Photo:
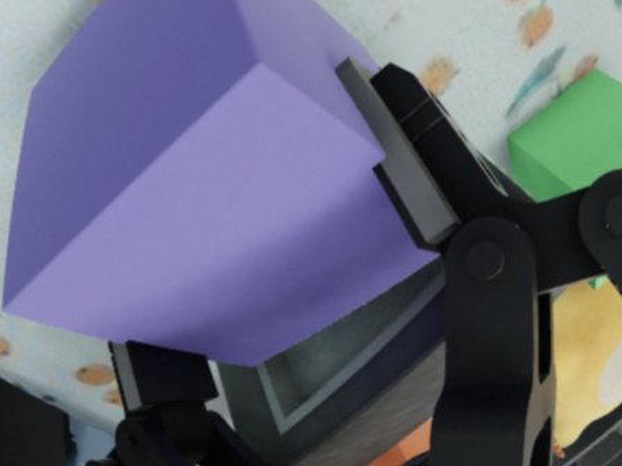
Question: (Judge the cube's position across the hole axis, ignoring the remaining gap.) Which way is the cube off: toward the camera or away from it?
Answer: Toward the camera, 1.5 mm.
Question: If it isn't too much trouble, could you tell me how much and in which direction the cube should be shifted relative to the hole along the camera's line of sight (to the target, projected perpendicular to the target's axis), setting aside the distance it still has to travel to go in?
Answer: 1.5 mm away from the camera
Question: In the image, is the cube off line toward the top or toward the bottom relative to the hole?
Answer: Toward the top
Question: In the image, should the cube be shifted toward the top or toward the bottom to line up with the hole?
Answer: Toward the bottom
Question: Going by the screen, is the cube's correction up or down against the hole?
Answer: The correction is down on the screen.
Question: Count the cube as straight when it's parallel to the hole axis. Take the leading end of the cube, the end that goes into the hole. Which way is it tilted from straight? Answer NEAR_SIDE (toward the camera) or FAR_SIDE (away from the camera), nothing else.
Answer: FAR_SIDE
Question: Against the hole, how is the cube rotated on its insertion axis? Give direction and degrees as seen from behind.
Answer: Clockwise 12°
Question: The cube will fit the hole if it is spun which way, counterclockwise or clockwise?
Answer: counterclockwise
